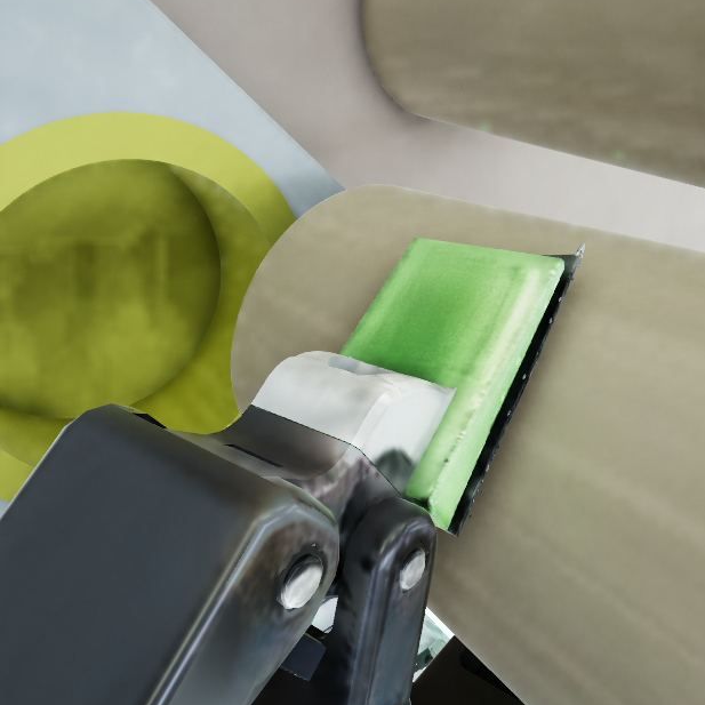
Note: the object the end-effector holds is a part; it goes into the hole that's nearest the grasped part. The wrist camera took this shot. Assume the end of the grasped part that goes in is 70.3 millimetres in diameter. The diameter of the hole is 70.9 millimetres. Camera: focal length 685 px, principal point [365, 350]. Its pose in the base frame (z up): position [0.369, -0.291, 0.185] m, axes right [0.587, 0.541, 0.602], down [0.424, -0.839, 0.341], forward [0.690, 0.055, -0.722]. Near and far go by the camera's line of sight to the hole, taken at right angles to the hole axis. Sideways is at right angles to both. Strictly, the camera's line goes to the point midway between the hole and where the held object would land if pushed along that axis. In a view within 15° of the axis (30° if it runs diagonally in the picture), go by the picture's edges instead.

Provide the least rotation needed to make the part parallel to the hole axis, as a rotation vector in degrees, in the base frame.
[1, -6, 0]
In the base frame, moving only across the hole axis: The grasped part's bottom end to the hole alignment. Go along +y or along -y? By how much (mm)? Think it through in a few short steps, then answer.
Move toward the bottom of the picture ≈ 26.3 mm, along [-0.02, -1.00, 0.00]
Move to the far side ≈ -33.1 mm, along [1.00, -0.02, 0.00]
y: 26.3 × -1.0 + -33.1 × -0.02 = -25.6 mm
So: -y, 25.6 mm
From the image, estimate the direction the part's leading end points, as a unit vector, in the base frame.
[-0.11, -0.01, -0.99]
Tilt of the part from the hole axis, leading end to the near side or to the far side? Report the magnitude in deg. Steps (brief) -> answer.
Leading end at [349, 326]
50 mm back along its center line: [528, 422]
If it were straight, that would be at [515, 416]
The difference has a component of 16.4 px to the far side
At about 3.11 px/mm, that's 16.4 / 3.11 = 5.3 mm
Its rear end leans asin(5.3 / 50) = 6° that way, so its leading end points to the near side
So: Near side, 6°
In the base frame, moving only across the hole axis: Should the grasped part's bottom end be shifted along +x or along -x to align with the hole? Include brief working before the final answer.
Move toward the bottom of the picture ≈ 26.3 mm, along [-0.02, -1.00, 0.00]
Move to the far side ≈ -33.1 mm, along [1.00, -0.02, 0.00]
x: 26.3 × -0.02 + -33.1 × 1.0 = -33.6 mm
So: -x
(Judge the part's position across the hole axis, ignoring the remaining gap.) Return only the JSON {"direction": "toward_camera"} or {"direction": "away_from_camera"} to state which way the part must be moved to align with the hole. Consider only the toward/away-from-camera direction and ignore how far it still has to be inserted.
{"direction": "toward_camera"}
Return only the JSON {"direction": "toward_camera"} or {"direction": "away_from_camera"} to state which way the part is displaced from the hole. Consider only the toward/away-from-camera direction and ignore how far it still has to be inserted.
{"direction": "away_from_camera"}
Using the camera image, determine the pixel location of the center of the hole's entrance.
[138, 329]
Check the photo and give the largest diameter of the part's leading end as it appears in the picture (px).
288 px
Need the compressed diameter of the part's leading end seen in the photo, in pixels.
195 px
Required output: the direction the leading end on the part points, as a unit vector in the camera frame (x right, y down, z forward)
[-0.67, -0.37, 0.64]
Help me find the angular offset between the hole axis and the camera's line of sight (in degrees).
28°
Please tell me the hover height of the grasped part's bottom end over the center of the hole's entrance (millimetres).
18.7 mm
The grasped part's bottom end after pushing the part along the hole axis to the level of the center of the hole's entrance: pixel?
[305, 303]
